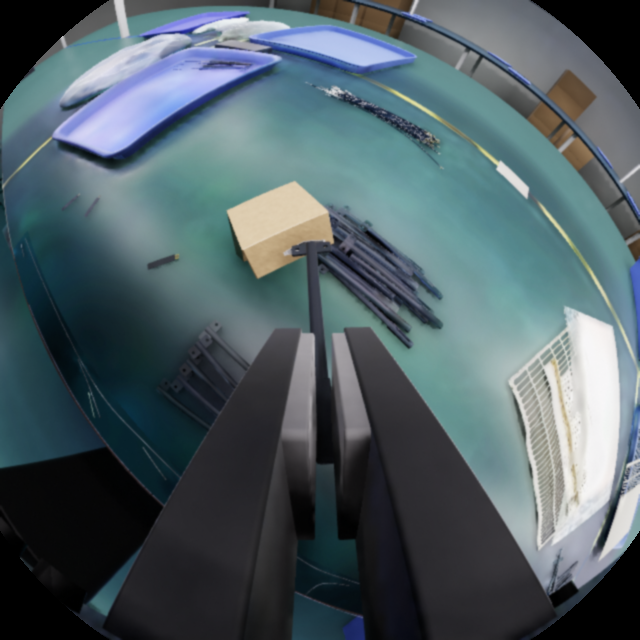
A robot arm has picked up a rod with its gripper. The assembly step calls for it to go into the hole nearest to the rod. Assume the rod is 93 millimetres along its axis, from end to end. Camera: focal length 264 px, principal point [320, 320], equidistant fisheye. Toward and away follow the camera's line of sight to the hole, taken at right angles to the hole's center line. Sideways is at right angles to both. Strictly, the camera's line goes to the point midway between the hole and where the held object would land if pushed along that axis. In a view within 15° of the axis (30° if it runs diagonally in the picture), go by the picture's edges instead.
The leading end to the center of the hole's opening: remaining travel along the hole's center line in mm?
9 mm
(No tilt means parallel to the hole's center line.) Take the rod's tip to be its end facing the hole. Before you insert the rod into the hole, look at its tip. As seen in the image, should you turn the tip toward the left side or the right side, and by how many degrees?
The left side, 18.8 degrees
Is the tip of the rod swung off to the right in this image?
Yes.
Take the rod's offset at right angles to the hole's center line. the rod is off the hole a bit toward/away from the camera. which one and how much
toward, 7 mm
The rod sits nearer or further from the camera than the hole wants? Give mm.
Nearer, 7 mm.
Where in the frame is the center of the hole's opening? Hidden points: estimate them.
[304, 246]
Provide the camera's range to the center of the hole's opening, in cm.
13.7 cm
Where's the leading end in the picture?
[310, 243]
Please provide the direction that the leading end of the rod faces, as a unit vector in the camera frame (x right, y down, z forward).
[-0.07, -0.78, 0.62]
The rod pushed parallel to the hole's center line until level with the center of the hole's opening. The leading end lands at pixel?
[303, 234]
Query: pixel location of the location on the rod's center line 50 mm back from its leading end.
[317, 330]
